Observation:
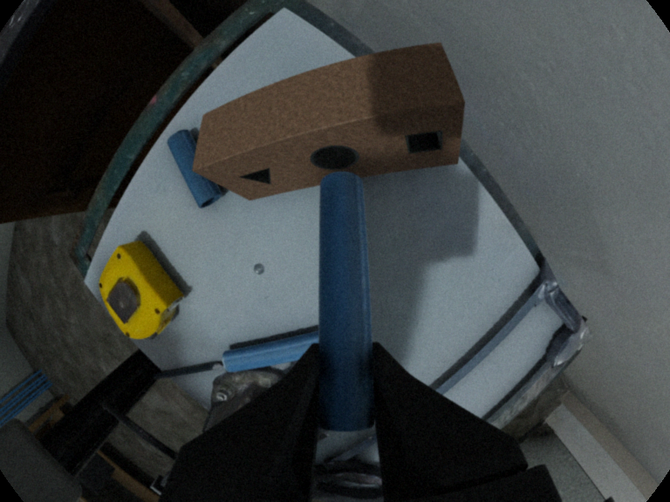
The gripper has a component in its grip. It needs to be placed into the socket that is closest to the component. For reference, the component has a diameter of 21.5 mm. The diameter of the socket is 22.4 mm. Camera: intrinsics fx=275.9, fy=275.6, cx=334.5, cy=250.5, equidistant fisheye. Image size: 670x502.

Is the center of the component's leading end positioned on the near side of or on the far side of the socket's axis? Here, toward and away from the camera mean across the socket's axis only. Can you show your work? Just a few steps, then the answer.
Leading end at (341, 184), socket at (334, 158)
Gap along the axis ≈ 14.3 mm
Pushed straight in, it lands at (340, 159)
Its miss has a component of 1.7 px to the far side
Scale that way ≈ 0.93 px/mm
Offset = 1.7 / 0.93 = 1.8 mm
Answer: Far side
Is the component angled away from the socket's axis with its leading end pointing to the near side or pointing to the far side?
Far side
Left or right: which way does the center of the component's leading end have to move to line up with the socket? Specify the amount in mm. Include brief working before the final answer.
Leading end at (341, 184), socket at (334, 158)
Gap along the axis ≈ 14.3 mm
Pushed straight in, it lands at (340, 159)
Its miss has a component of 5.2 px right
Scale that way ≈ 1.92 px/mm
Offset = 5.2 / 1.92 = 2.7 mm
Answer: 2.7 mm left
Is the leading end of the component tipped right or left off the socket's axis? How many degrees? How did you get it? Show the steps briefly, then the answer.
Leading end at (341, 184)
50 mm back along its center line: (344, 280)
If it were straight, that would be at (346, 284)
The difference has a component of 2.4 px left
At about 2.25 px/mm, that's 2.4 / 2.25 = 1.1 mm
Its tail end leans asin(1.1 / 50) = 1° that way, so its leading end points right
Answer: 1 degree right
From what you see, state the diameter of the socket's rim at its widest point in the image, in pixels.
43
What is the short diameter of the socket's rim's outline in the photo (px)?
21
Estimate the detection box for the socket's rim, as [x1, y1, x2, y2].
[313, 147, 356, 168]
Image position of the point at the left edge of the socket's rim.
(313, 159)
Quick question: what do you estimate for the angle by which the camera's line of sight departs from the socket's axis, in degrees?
60
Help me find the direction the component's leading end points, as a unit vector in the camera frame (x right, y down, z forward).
[-0.01, -0.92, 0.38]
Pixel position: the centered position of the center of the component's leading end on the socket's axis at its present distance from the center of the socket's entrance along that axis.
(335, 183)
